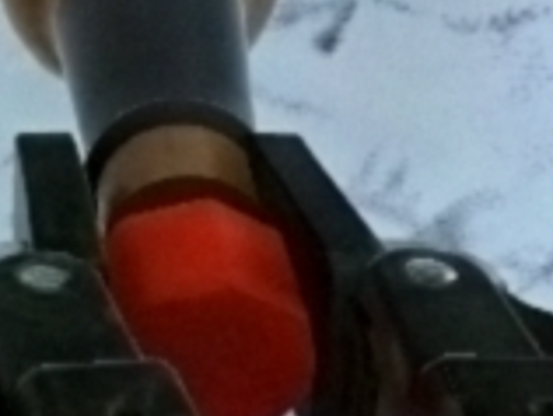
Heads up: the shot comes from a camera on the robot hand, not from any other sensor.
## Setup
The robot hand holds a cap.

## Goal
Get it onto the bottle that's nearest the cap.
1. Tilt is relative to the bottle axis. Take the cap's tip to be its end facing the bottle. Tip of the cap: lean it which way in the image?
Right
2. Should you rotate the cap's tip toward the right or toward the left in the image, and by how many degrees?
Toward the right, 5°
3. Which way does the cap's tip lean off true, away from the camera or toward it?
Toward
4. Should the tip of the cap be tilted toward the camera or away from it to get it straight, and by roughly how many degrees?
Away from the camera, 3°
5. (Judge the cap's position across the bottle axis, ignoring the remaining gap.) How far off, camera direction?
2.1 mm too close to the camera.
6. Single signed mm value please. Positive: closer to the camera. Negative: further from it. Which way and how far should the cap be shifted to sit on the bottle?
-2.1
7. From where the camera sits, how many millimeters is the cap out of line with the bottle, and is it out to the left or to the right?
1.0 mm, to the left
